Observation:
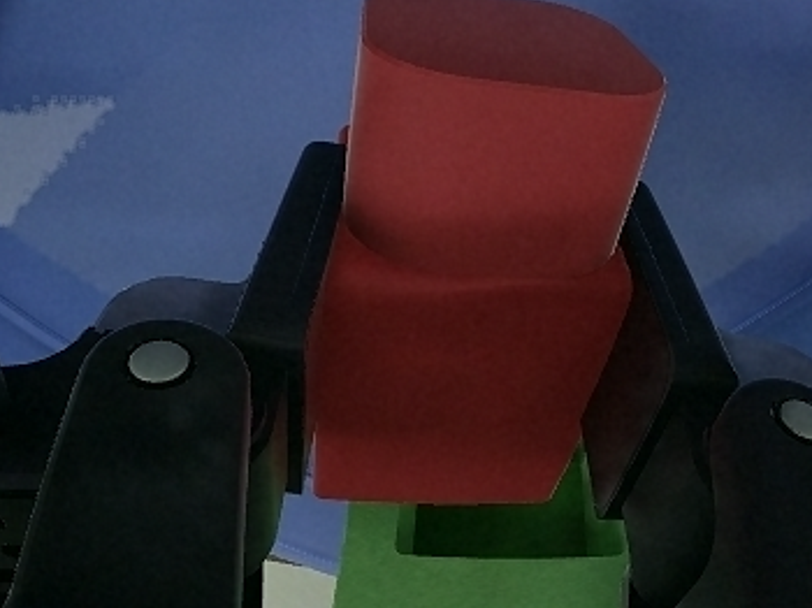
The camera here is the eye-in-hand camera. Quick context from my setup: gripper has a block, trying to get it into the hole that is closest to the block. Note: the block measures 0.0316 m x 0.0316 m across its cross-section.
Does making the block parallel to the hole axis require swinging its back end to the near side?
Yes
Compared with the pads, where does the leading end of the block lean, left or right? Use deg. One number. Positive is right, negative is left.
-1
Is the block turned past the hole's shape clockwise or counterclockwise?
counterclockwise
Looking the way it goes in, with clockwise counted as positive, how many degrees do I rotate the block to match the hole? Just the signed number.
+8
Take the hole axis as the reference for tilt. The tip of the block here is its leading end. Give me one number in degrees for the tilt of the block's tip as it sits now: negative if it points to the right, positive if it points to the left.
+9°
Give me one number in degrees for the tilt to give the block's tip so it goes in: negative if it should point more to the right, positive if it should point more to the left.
-9°
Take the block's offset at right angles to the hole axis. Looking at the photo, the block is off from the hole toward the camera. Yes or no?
No
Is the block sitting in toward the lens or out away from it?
out
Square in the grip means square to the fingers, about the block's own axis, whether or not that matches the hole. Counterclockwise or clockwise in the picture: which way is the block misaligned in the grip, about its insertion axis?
counterclockwise
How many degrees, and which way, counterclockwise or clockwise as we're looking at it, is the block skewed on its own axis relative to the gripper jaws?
8 degrees counterclockwise
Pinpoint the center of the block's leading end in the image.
(427, 413)
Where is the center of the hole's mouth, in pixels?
(511, 461)
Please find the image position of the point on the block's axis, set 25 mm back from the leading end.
(456, 283)
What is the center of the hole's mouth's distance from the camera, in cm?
10.7 cm
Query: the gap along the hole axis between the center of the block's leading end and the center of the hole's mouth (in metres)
0.0104
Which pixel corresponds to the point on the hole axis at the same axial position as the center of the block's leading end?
(515, 427)
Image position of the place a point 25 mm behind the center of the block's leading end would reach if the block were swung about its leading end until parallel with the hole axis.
(420, 300)
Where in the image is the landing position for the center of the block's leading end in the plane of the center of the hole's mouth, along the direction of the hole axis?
(429, 447)
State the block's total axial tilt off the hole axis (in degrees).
12
